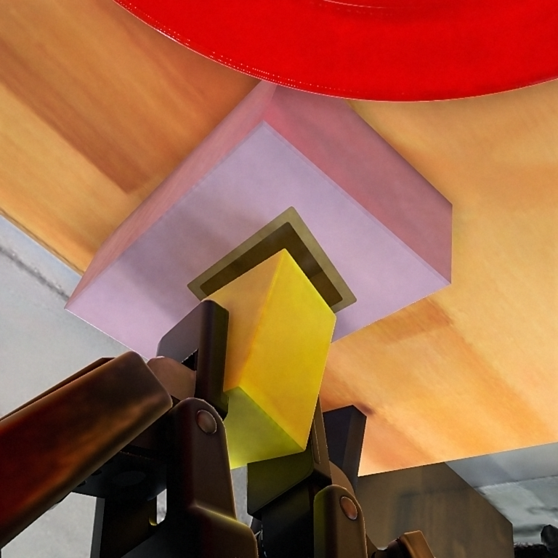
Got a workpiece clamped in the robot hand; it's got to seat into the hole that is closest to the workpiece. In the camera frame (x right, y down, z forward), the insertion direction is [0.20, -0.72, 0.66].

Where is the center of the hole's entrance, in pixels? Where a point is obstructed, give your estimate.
[269, 293]

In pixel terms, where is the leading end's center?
[267, 308]

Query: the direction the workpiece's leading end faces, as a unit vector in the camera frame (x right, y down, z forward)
[0.25, -0.75, 0.61]

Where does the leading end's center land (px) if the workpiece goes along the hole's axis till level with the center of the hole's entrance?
[271, 294]

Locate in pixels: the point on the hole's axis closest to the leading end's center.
[265, 306]

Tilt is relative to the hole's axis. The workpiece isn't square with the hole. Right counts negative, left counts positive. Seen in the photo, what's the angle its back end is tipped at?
1.9°

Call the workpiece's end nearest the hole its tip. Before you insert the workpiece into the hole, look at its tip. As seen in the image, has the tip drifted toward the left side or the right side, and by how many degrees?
The right side, 1.9 degrees

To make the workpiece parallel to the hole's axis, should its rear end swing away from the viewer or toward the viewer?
Toward

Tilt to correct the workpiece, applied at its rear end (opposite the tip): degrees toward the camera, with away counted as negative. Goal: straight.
3.6°
